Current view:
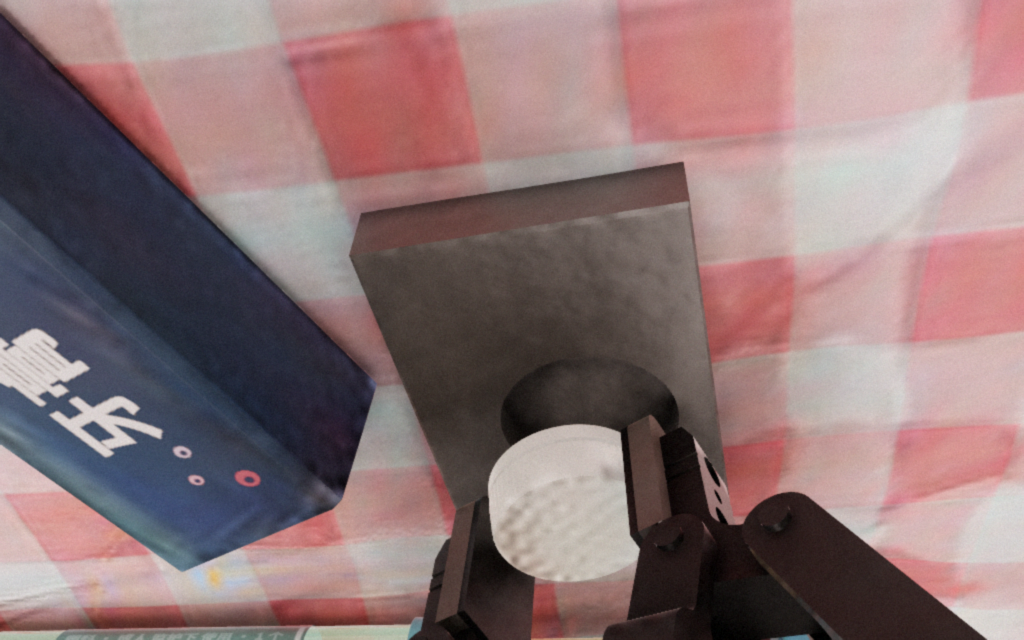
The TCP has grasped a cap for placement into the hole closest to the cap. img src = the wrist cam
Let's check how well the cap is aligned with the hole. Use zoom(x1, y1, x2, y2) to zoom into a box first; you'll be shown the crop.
zoom(410, 280, 770, 640)
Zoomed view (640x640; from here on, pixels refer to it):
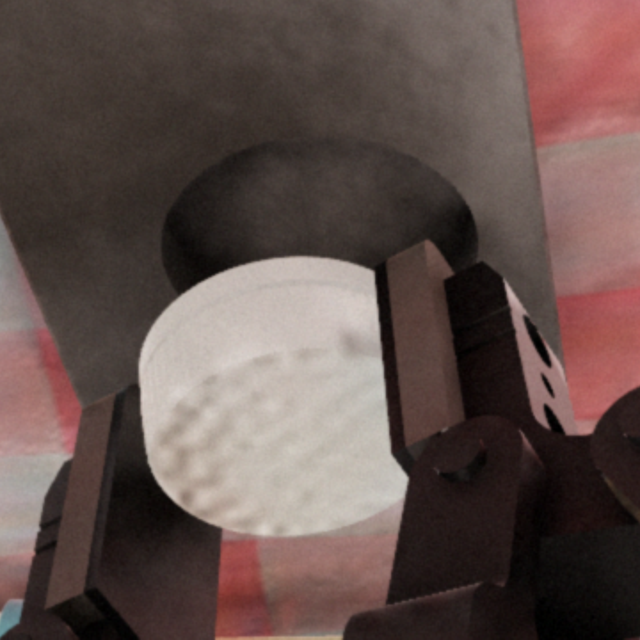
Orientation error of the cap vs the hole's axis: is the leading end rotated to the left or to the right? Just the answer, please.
Left
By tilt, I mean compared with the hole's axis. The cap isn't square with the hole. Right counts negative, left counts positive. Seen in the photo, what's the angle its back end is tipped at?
-7°
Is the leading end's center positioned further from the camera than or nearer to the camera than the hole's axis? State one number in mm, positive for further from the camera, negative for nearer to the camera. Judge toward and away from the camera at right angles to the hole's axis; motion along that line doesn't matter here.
3.7
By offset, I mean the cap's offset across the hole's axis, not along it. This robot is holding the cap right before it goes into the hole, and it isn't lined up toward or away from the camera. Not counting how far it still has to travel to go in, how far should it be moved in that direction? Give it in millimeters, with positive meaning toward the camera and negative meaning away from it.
+3.7 mm
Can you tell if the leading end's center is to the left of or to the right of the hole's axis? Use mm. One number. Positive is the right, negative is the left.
-4.2
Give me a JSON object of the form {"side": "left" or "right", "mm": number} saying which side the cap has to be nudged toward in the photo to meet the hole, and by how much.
{"side": "right", "mm": 4.2}
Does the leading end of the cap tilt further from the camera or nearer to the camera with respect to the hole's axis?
Further
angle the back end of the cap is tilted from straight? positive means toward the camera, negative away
+2°
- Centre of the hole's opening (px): [318, 251]
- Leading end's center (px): [285, 360]
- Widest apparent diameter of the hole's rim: 317 px
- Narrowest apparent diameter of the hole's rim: 217 px
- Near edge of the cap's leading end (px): [282, 256]
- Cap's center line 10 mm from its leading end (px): [295, 424]
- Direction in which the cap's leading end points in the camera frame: [-0.07, -0.62, 0.78]
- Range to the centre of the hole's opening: 22.2 cm
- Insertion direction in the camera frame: [0.05, -0.66, 0.75]
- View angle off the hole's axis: 47°
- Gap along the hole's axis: 14.7 mm
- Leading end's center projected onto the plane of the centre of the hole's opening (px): [285, 271]
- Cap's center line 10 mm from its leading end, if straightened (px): [284, 427]
